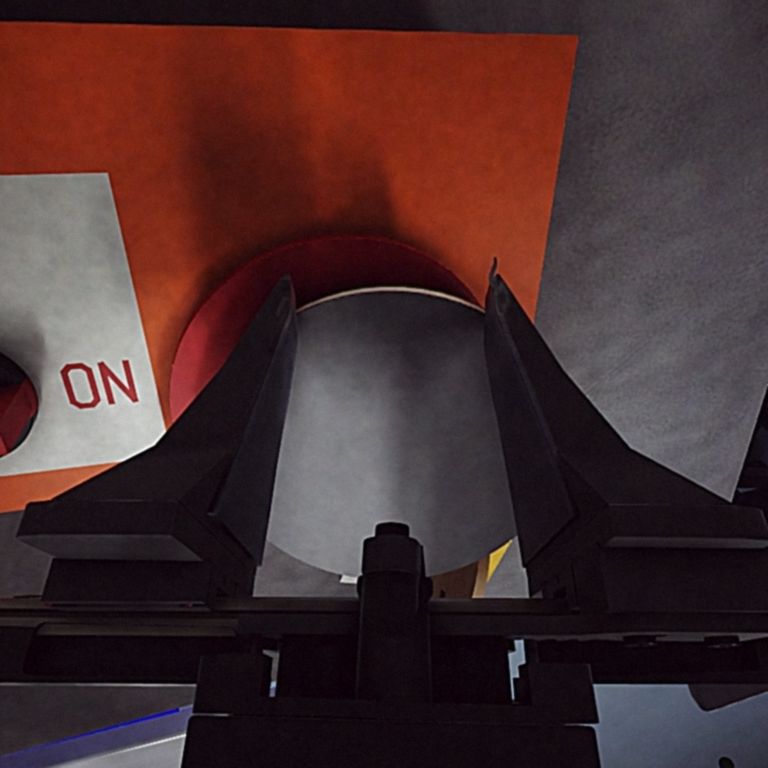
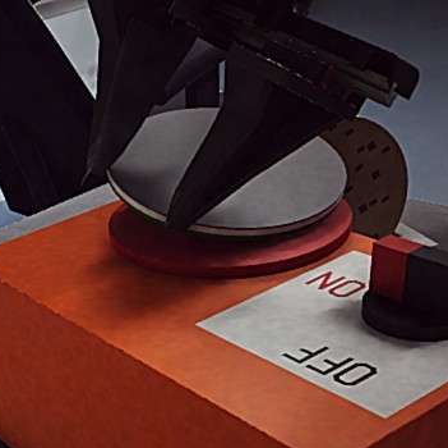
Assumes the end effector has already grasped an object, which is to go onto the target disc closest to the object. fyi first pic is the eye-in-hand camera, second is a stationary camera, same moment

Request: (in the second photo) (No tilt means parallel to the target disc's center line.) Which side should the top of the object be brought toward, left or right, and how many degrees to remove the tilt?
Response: Left, 8.6°
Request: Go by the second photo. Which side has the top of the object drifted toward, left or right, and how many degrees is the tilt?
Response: Right, 8.6°
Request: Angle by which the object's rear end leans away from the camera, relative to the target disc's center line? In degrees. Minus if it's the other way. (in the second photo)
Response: -10.2
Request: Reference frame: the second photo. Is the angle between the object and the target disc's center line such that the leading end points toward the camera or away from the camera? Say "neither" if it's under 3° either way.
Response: away
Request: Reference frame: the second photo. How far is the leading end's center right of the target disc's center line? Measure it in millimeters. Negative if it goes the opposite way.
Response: -2
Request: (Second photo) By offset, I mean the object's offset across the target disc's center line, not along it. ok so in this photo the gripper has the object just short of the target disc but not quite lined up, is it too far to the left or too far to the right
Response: too far to the left
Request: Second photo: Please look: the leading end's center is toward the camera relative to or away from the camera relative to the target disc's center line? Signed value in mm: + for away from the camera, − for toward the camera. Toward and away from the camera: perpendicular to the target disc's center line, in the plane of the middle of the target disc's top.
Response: 16
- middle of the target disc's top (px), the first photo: (344, 401)
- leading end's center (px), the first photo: (389, 447)
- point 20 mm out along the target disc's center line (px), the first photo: (354, 434)
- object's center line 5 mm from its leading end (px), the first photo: (389, 456)
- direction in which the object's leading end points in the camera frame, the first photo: [0.00, -0.48, 0.87]
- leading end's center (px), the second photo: (222, 173)
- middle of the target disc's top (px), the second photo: (226, 215)
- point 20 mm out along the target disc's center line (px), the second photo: (226, 175)
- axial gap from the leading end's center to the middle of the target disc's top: 16 mm
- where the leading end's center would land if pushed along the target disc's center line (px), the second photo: (222, 203)
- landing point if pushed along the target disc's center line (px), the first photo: (379, 421)
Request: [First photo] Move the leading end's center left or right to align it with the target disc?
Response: left
